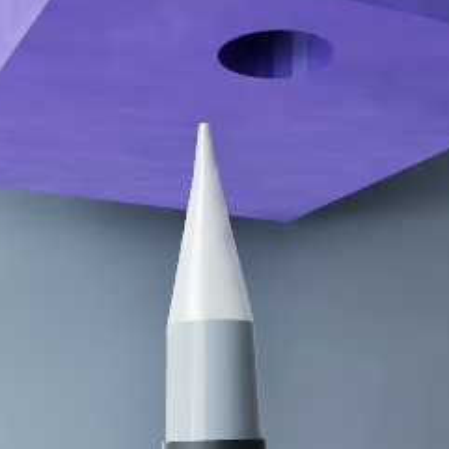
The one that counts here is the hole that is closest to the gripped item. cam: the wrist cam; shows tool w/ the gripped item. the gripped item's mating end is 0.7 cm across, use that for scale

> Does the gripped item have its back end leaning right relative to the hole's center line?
yes
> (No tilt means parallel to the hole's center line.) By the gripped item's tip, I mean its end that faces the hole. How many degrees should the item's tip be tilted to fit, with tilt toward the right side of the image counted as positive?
1.6°
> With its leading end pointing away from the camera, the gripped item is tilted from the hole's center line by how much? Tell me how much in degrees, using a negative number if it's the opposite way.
-1.4
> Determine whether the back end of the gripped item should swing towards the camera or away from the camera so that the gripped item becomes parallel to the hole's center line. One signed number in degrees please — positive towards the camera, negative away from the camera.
1.4
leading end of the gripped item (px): (204, 124)
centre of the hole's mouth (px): (276, 55)
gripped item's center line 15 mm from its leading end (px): (210, 324)
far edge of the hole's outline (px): (274, 78)
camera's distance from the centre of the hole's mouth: 8.8 cm
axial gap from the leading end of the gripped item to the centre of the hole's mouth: 5.0 mm
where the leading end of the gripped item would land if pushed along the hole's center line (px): (204, 56)
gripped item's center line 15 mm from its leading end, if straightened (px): (205, 324)
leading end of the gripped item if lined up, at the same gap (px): (276, 124)
